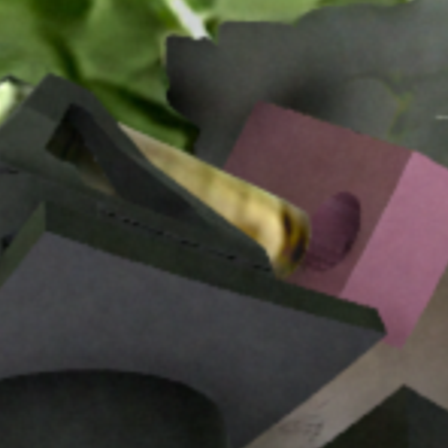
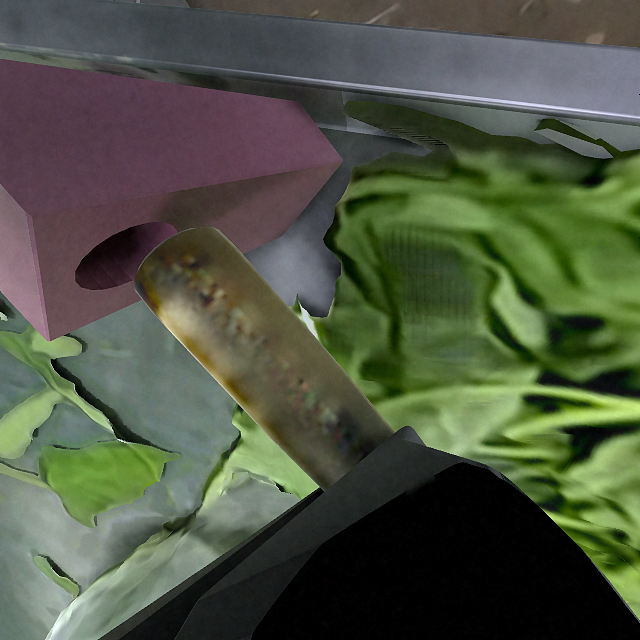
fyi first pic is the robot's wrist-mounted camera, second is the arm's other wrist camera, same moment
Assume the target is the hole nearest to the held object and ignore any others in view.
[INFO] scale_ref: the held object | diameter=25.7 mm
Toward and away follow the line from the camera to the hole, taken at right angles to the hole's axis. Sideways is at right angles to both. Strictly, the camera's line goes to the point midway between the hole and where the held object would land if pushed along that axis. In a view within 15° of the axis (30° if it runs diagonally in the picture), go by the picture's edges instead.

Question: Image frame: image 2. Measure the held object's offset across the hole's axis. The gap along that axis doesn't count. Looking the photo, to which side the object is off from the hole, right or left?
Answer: Right
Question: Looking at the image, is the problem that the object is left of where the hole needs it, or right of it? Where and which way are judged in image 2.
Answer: It's right of it.
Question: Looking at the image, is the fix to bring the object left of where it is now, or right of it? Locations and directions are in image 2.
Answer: The fix is to bring it left.
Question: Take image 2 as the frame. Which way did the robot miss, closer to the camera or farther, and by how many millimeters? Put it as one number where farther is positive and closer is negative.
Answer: -7.2 mm
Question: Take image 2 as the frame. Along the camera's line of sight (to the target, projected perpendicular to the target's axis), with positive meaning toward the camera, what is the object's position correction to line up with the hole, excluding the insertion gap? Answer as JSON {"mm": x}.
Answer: {"mm": -7.2}
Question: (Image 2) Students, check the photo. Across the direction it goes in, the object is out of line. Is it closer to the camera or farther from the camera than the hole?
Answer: Closer
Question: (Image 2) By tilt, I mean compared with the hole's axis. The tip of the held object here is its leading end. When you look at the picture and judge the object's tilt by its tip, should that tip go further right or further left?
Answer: The tip should go further right.
